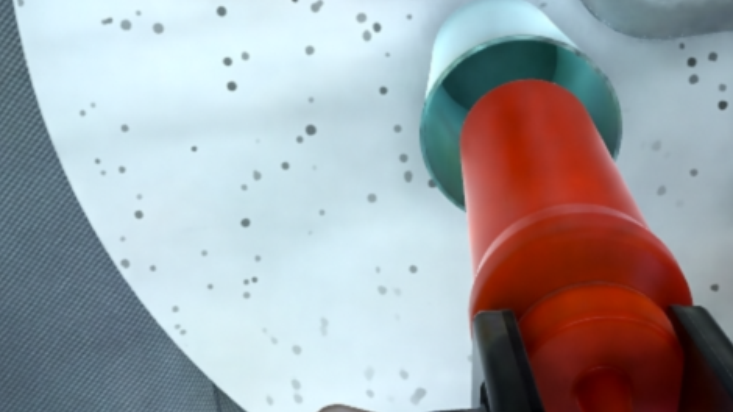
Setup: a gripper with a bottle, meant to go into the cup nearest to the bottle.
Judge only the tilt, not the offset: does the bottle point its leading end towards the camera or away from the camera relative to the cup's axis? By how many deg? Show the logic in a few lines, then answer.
Leading end at (525, 138)
50 mm back along its center line: (559, 251)
If it were straight, that would be at (557, 231)
The difference has a component of 20.3 px away from the camera
At about 4.8 px/mm, that's 20.3 / 4.8 = 4.2 mm
Its rear end leans asin(4.2 / 50) = 5° that way, so its leading end points towards the camera
Answer: 5° towards
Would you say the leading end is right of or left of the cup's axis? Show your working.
Leading end at (525, 138), cup at (521, 133)
Gap along the axis ≈ 3.6 mm
Pushed straight in, it lands at (524, 133)
Its miss has a component of 3.0 px right
Scale that way ≈ 4.24 px/mm
Offset = 3.0 / 4.24 = 0.7 mm
Answer: right
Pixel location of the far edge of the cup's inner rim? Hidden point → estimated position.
(548, 217)
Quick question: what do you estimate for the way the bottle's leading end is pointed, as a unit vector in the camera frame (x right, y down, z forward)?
[-0.02, -0.39, 0.92]
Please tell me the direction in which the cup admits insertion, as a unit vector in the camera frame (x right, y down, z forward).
[-0.01, -0.31, 0.95]
